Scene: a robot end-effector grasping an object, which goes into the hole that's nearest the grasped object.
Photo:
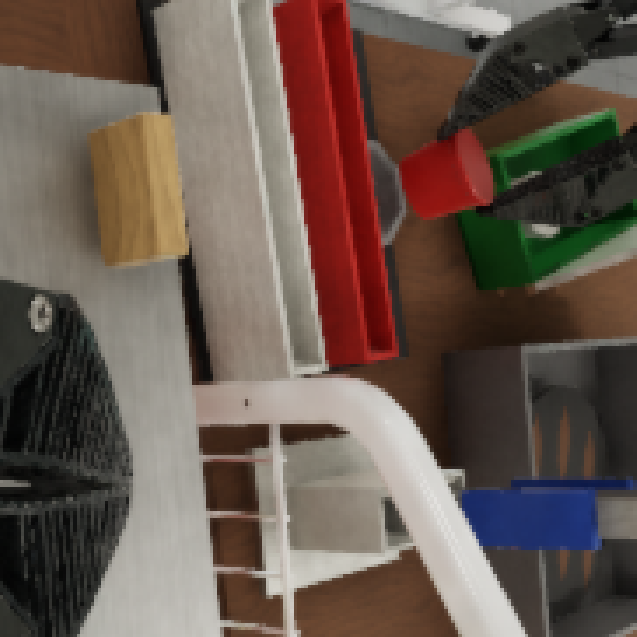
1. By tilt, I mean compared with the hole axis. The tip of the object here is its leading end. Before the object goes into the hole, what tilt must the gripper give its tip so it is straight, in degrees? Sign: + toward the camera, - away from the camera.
-19°
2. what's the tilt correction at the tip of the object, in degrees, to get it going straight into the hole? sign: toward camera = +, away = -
-19°
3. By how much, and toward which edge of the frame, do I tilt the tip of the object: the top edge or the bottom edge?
8° toward the top edge
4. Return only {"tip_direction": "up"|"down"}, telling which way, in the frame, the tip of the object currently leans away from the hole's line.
{"tip_direction": "down"}
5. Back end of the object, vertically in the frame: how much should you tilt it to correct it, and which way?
8°, down
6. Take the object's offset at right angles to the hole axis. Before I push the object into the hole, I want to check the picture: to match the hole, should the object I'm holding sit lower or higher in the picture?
higher
